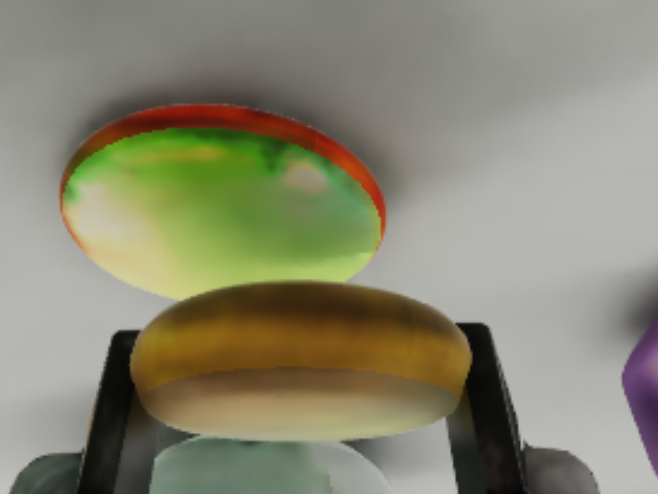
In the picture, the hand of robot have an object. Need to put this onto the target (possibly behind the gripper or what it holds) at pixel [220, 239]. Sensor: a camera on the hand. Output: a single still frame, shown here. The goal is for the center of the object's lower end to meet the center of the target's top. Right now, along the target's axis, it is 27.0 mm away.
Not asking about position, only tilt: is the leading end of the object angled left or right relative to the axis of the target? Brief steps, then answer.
Leading end at [304, 326]
10 mm back along its center line: [304, 374]
If it were straight, that would be at [302, 371]
The difference has a component of 1.9 px right
At about 5.13 px/mm, that's 1.9 / 5.13 = 0.4 mm
Its tail end leans asin(0.4 / 10) = 2° that way, so its leading end points left
So: Left

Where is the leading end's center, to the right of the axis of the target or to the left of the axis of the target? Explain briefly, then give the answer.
Leading end at [304, 326], target at [220, 239]
Gap along the axis ≈ 27.0 mm
Pushed straight on, it lands at [308, 218]
Its miss has a component of 85.7 px right
Scale that way ≈ 4.44 px/mm
Offset = 85.7 / 4.44 = 19.3 mm
So: Right

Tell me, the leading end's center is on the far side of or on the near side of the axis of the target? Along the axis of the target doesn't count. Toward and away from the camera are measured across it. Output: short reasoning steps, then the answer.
Leading end at [304, 326], target at [220, 239]
Gap along the axis ≈ 27.0 mm
Pushed straight on, it lands at [308, 218]
Its miss has a component of 28.6 px to the near side
Scale that way ≈ 2.62 px/mm
Offset = 28.6 / 2.62 = 10.9 mm
So: Near side

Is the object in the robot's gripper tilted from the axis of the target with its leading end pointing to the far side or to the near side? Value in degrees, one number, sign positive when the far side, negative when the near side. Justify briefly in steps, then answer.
Leading end at [304, 326]
10 mm back along its center line: [304, 374]
If it were straight, that would be at [302, 371]
The difference has a component of 3.1 px to the far side
At about 2.16 px/mm, that's 3.1 / 2.16 = 1.4 mm
Its tail end leans asin(1.4 / 10) = 8° that way, so its leading end points to the near side
So: -8
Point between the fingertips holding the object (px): [302, 338]
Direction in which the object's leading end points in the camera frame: [0.01, -0.93, 0.36]
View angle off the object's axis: 70°
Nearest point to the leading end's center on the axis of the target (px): [209, 343]
